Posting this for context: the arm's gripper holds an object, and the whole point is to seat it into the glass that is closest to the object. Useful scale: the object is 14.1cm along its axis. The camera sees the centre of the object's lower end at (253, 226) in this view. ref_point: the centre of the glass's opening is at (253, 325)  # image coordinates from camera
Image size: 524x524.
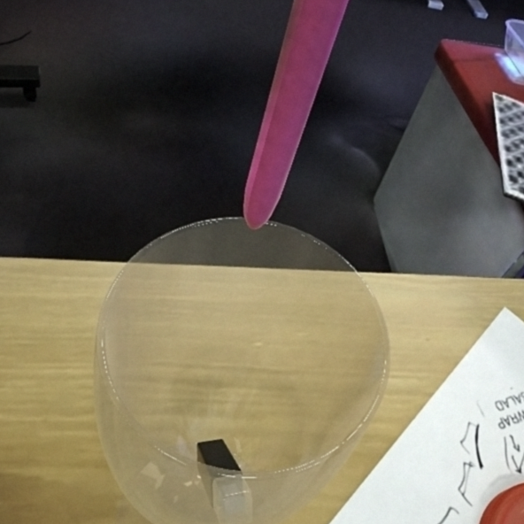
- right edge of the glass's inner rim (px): (384, 358)
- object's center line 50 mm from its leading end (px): (290, 103)
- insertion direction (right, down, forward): [-0.25, 0.66, 0.71]
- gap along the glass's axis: 2.7 mm
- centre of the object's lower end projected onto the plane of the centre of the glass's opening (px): (251, 232)

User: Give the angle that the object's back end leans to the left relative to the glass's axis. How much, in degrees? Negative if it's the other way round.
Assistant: -2

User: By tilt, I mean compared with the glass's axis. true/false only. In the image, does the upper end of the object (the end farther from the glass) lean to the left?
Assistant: false

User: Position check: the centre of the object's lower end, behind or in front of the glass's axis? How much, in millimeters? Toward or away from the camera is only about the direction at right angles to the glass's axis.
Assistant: behind, 31.6 mm

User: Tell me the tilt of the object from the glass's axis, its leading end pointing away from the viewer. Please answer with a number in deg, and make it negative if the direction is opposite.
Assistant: +5
